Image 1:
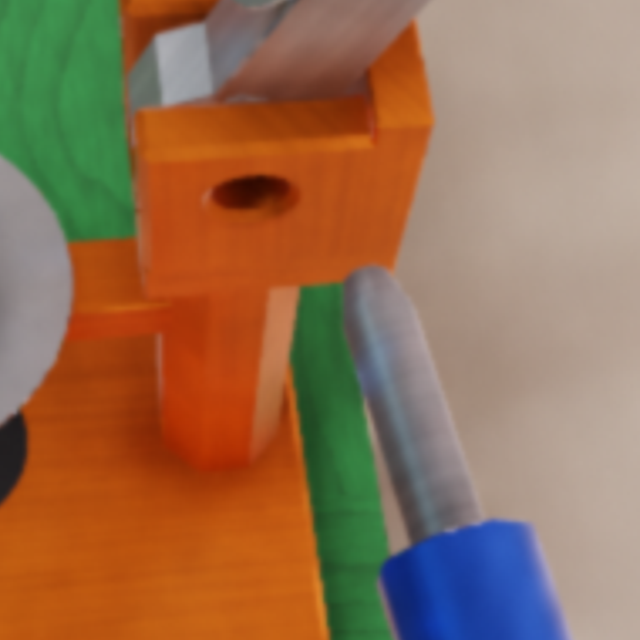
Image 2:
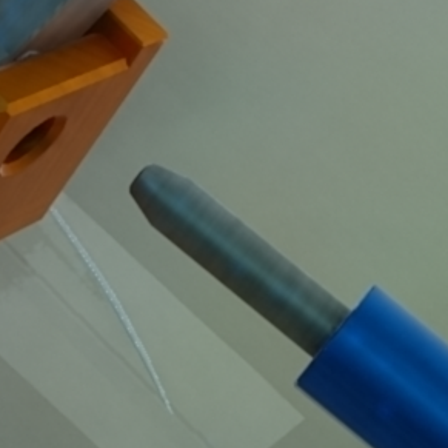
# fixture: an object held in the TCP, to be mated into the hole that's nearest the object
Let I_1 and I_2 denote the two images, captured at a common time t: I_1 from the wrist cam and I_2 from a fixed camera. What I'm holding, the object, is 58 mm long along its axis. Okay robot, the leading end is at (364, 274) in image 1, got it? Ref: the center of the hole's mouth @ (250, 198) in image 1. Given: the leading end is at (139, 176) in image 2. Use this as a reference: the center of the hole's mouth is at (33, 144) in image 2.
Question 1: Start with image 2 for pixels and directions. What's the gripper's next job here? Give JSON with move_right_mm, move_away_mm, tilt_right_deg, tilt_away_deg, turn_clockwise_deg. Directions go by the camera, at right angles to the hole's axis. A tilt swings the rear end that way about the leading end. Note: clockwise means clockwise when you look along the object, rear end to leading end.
{"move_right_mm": -5.1, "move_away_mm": -6.5, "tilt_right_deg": -7, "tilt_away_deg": -4, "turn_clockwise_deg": 0}
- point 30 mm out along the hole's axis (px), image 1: (302, 550)
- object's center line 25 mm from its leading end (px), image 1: (455, 558)
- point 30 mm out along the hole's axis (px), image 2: (253, 375)
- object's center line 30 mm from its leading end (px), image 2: (377, 371)
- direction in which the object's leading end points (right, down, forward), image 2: [-0.78, -0.63, 0.06]
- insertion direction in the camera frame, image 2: [-0.70, -0.70, 0.14]
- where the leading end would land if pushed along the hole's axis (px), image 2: (85, 120)
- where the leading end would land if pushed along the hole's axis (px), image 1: (350, 190)
